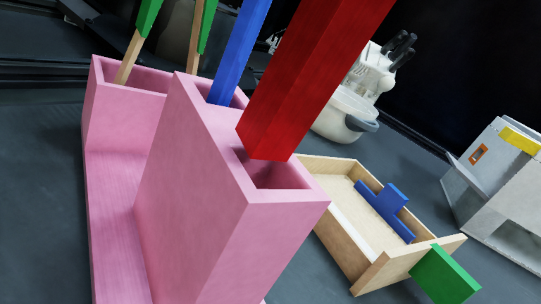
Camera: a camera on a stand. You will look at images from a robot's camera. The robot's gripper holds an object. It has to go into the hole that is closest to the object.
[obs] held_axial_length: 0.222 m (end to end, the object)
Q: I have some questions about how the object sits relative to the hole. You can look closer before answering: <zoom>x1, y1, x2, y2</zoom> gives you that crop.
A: <zoom>100, 0, 380, 280</zoom>
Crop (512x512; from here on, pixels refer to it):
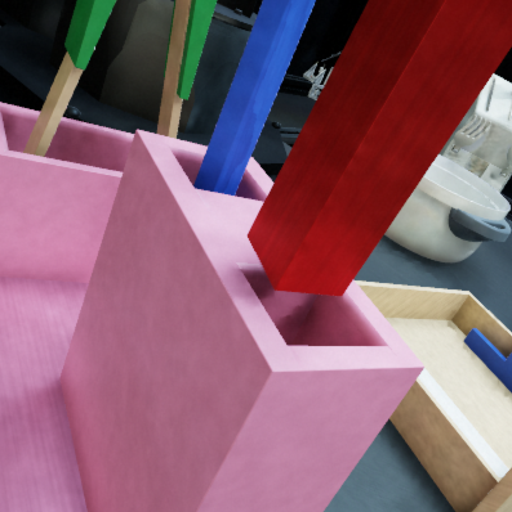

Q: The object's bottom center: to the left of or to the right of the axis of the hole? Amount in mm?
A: 6 mm left

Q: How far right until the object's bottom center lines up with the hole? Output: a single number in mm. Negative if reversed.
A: 6

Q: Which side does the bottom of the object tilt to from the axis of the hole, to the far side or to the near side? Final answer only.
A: Far side

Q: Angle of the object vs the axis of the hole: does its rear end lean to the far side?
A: No

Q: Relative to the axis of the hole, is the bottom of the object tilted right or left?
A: Left

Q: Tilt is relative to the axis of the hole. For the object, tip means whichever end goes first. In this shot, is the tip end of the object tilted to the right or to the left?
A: It's tilted to the left.

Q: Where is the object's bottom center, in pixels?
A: [293, 266]

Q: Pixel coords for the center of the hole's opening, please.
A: [312, 303]

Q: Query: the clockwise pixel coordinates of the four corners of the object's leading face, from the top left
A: [245, 235], [310, 245], [342, 297], [273, 291]

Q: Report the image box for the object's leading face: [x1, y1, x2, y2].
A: [245, 235, 342, 297]

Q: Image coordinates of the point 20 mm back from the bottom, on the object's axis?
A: [347, 177]

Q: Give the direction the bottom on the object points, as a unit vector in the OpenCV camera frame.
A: [-0.46, 0.73, 0.50]

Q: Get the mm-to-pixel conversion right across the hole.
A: 5.4

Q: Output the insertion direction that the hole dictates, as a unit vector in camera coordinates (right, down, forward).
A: [-0.42, 0.79, 0.44]

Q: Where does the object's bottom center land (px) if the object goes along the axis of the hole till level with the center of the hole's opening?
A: [284, 285]
